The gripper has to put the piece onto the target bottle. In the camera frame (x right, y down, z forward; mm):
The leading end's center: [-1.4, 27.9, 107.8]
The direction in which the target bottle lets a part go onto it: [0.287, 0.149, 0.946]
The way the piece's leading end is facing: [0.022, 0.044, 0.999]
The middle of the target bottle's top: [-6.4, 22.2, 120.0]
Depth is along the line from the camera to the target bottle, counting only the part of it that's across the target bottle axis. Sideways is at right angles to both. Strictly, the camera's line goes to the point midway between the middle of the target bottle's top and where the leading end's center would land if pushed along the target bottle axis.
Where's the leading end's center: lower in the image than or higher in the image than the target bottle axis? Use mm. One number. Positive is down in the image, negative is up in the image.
+9

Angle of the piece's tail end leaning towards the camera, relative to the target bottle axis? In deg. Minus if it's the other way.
+14

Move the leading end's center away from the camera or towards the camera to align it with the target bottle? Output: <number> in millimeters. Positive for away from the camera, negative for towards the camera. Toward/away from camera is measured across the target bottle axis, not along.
+6

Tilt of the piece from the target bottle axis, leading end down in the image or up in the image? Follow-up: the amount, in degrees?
9° up
